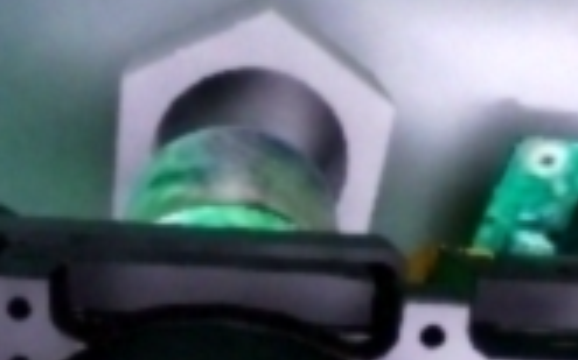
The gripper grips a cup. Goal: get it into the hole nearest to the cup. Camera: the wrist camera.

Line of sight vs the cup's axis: 25°
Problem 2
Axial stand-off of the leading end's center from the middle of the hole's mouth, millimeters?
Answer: Unclear from this far: roughly 22 to 45 mm. A closer look would settle it.
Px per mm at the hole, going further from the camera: 3.2
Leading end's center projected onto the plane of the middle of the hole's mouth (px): (230, 192)
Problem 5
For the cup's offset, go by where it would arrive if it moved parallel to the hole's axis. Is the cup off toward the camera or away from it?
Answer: away
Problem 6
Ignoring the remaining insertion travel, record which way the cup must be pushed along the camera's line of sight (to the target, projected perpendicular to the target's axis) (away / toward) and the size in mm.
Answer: Toward, 7.8 mm
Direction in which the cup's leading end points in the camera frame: [0.11, -0.48, 0.87]
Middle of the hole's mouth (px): (247, 167)
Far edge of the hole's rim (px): (246, 256)
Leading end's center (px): (229, 226)
